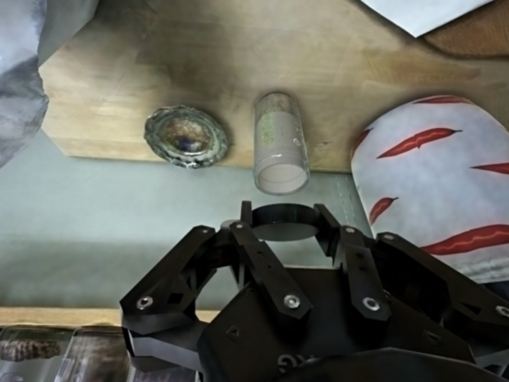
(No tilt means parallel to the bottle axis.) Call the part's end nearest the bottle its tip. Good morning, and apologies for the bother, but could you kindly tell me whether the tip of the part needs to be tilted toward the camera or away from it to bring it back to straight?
Away
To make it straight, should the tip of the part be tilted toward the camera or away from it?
The tip should be tilted 8° away from the camera.
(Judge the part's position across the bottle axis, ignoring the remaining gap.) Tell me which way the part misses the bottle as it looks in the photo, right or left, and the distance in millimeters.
Left, 1.9 millimeters
